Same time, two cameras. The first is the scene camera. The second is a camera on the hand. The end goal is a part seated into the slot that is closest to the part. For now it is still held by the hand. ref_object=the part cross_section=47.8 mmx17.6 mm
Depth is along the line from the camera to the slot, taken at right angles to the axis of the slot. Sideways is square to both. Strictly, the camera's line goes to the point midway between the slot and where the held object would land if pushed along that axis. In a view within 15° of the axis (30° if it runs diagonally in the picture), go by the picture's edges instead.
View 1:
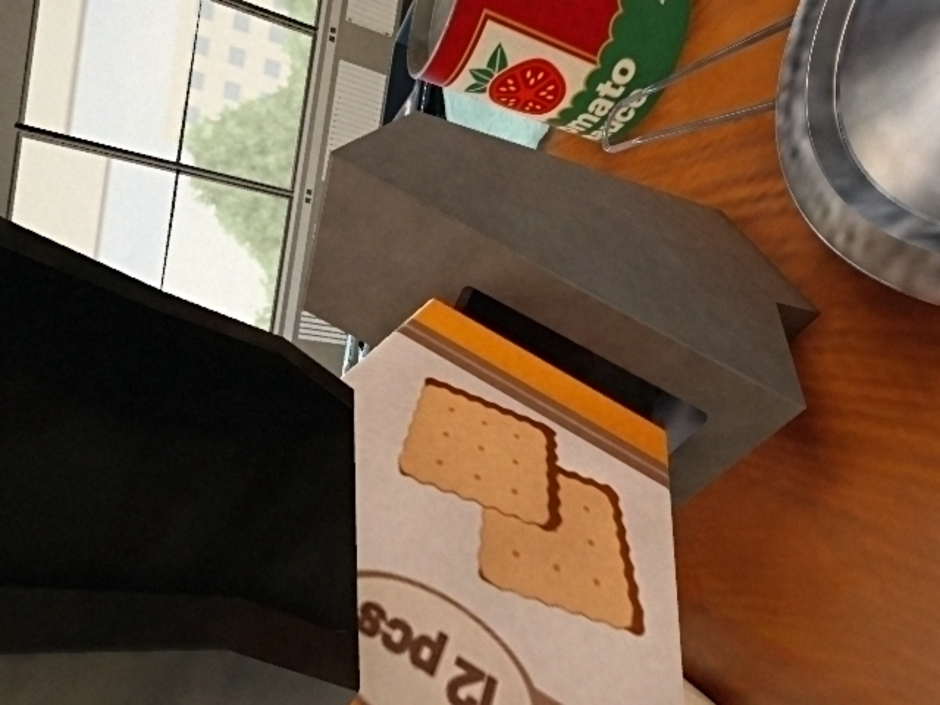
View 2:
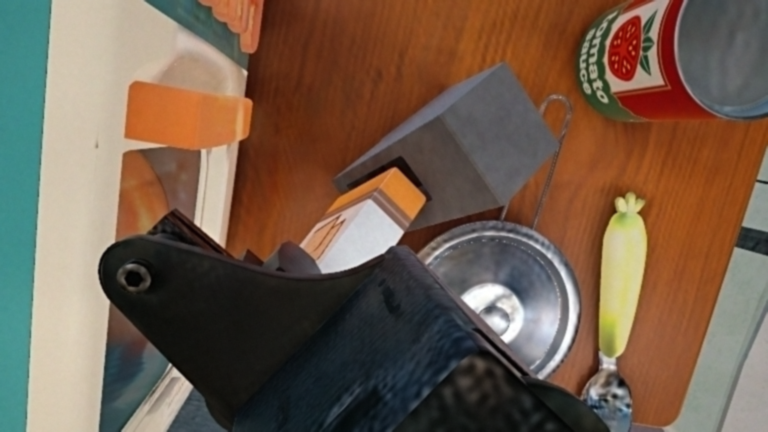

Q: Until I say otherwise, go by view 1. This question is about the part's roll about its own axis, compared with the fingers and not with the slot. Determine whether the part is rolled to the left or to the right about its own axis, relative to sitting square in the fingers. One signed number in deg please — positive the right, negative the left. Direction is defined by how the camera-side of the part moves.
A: 0
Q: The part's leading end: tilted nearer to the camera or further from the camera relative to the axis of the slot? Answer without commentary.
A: Further
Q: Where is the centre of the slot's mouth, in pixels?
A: (561,385)
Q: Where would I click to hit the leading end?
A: (526,395)
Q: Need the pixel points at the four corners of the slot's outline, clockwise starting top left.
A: (465,283), (711,416), (645,475), (430,359)
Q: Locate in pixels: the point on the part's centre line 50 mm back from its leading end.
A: (428,630)
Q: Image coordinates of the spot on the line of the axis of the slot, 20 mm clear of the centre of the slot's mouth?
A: (539,459)
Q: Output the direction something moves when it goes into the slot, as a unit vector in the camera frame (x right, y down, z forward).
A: [0.32, -0.56, 0.77]
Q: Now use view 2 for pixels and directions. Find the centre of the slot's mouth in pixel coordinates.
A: (385,191)
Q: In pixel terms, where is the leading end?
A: (380,196)
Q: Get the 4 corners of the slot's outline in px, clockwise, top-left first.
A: (345,185), (401,155), (433,199), (372,221)
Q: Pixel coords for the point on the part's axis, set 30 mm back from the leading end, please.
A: (338,252)
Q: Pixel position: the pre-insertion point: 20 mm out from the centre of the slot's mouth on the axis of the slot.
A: (352,220)
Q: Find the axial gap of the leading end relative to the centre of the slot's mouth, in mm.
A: 6 mm
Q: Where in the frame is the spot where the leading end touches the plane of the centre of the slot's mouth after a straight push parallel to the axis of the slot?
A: (390,187)
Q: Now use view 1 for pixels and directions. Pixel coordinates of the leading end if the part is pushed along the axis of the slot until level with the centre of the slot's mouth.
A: (534,374)
